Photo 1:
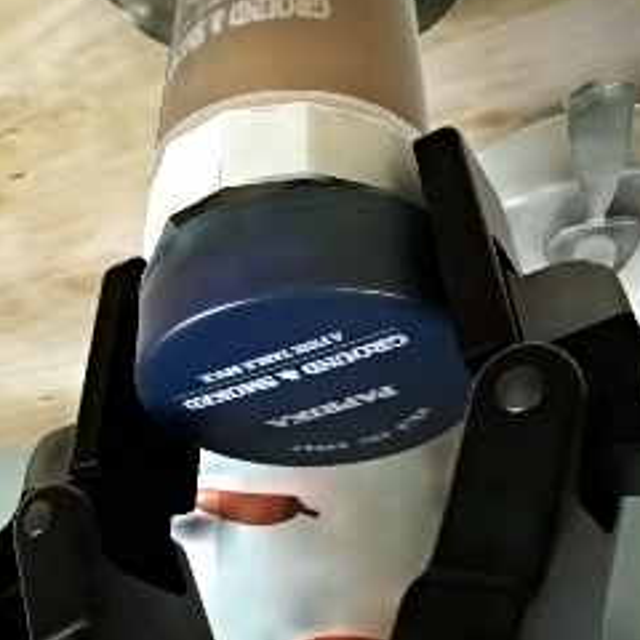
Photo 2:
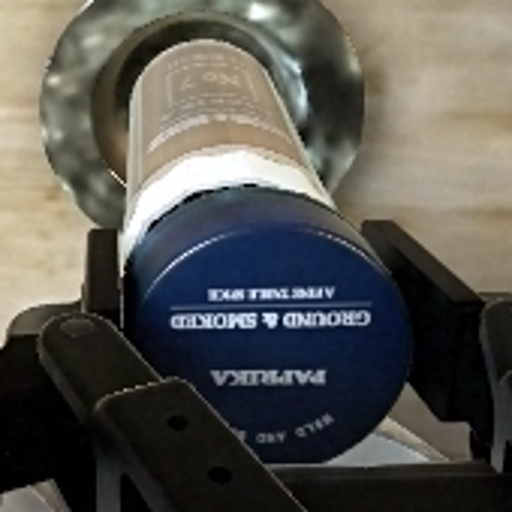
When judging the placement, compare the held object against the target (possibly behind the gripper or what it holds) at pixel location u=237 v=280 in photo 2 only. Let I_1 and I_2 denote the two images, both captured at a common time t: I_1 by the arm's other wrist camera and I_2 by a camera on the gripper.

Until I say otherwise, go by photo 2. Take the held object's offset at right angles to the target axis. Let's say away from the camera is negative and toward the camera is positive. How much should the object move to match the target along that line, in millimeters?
+3 mm
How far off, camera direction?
3 mm too far from the camera.
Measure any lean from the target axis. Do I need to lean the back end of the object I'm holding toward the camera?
No.
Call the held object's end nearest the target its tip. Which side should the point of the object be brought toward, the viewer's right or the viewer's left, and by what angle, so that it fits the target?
The viewer's right, 5.0°
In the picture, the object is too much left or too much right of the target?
Too much right
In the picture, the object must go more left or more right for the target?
More left
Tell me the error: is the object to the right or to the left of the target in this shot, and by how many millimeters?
To the right, 1 millimeter
